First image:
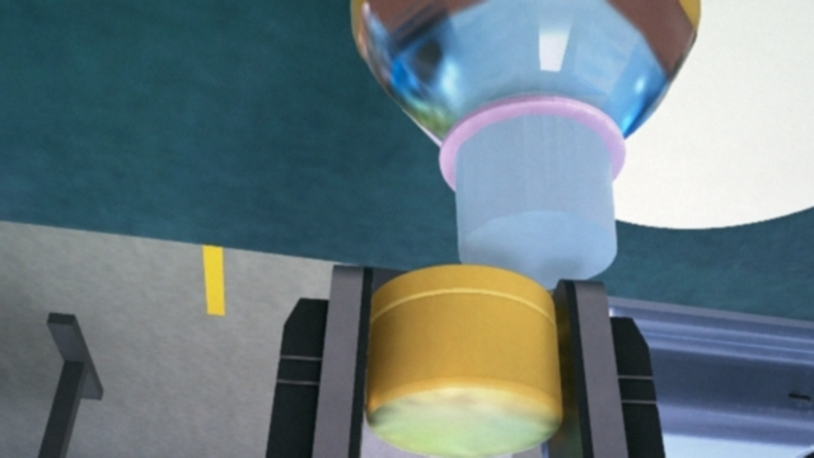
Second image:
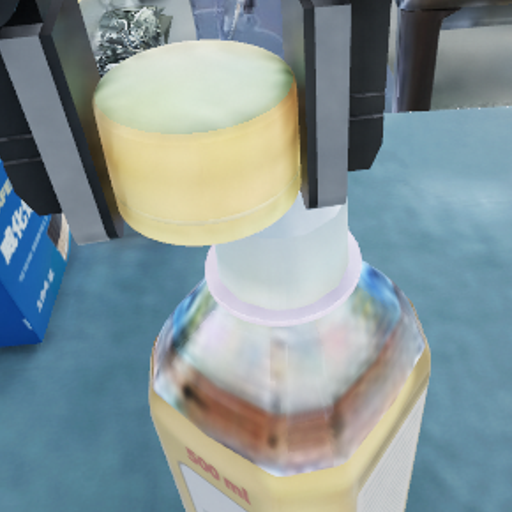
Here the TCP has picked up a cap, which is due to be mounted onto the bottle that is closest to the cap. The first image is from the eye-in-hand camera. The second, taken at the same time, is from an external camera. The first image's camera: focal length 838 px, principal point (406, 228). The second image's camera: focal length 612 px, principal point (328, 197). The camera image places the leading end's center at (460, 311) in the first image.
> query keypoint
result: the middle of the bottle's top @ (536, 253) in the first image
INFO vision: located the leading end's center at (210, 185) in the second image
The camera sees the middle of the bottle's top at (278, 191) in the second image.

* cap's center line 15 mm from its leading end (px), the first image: (461, 392)
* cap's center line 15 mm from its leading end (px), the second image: (199, 111)
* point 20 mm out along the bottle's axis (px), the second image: (270, 103)
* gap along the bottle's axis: 9 mm
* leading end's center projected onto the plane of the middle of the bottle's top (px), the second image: (217, 221)
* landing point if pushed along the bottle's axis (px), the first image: (460, 267)

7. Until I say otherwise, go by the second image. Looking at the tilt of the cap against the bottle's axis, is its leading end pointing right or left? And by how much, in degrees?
left, 0.9°

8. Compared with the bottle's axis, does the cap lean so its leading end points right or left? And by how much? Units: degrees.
left, 0.9°

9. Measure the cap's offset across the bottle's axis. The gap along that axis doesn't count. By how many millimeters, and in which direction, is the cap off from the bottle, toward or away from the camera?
7 mm toward the camera

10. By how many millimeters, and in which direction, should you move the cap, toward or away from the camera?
7 mm away from the camera

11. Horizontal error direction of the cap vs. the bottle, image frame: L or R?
L

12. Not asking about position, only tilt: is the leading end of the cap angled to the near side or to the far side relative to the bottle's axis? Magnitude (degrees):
near side, 1.6°

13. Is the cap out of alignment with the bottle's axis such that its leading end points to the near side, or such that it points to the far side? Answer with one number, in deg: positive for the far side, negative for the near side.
-1.6
